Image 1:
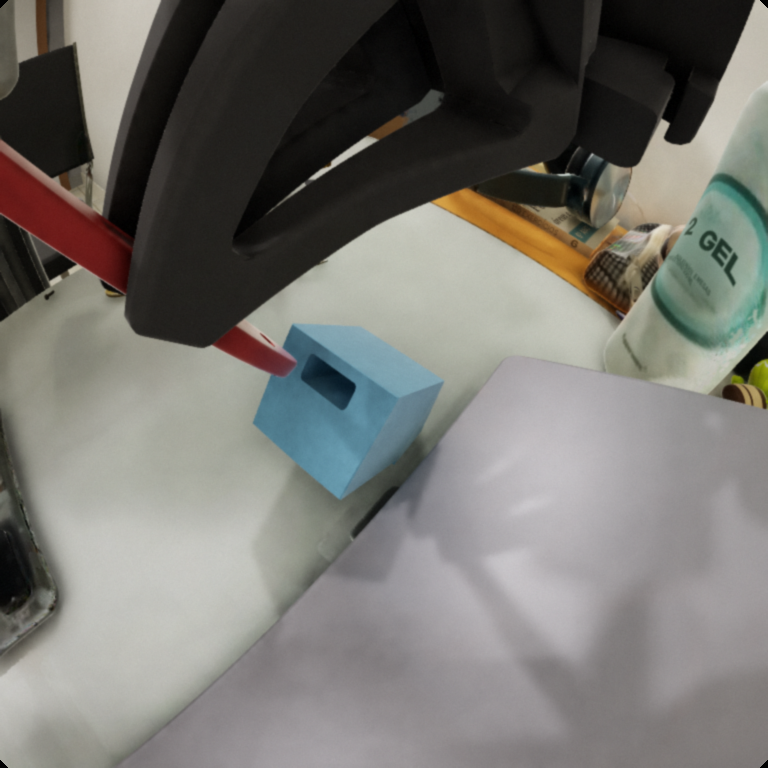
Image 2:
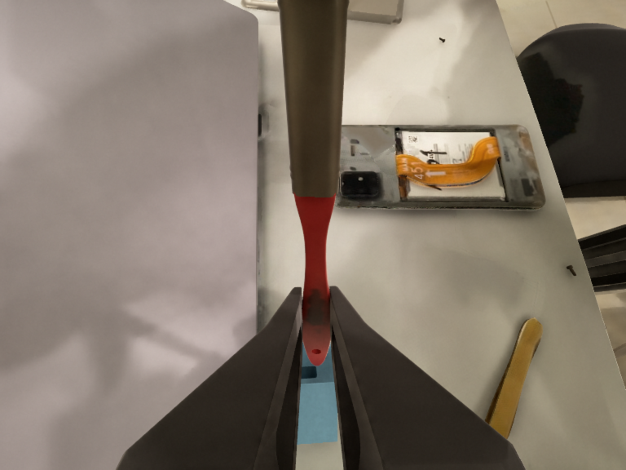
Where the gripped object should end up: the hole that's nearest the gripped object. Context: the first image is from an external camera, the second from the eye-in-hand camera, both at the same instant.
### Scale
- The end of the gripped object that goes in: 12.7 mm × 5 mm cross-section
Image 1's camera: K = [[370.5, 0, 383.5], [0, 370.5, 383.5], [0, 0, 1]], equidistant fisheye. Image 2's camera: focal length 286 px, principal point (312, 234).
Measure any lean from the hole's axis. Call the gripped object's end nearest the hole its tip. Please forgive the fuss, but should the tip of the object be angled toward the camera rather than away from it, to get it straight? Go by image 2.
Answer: Yes

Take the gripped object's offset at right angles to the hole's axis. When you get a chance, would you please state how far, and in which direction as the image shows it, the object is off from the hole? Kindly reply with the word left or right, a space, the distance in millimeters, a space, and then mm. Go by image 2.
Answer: right 8.0 mm

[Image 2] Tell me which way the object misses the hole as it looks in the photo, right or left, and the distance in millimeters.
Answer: Right, 8.0 millimeters

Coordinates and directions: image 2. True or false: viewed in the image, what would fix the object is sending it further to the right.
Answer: False

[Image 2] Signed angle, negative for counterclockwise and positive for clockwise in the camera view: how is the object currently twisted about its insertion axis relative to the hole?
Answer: 7°

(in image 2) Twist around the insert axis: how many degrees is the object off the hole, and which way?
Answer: 7°, clockwise
